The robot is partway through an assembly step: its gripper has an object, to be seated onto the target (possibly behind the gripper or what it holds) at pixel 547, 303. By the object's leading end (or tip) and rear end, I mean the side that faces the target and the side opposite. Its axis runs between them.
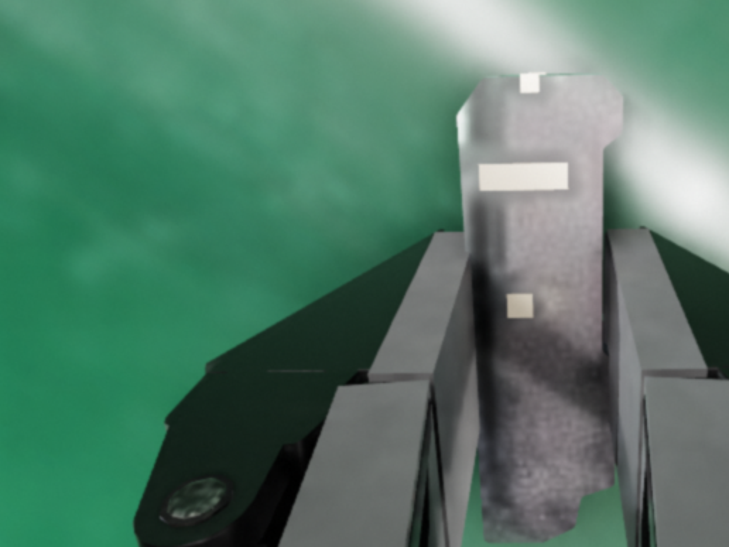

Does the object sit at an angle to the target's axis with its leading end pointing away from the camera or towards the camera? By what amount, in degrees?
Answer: 0°

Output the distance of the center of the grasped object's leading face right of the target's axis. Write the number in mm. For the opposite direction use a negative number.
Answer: -0.4

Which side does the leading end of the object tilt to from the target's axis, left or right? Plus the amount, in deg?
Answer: right, 1°

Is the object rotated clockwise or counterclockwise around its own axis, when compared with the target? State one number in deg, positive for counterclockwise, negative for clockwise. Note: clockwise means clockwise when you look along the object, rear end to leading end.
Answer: 0
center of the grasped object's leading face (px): (544, 322)
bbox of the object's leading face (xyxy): [461, 73, 619, 525]
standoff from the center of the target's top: 7.2 mm
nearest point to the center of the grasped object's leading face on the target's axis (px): (547, 323)
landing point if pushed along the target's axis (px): (544, 302)
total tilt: 1°
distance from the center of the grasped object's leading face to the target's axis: 0.4 mm
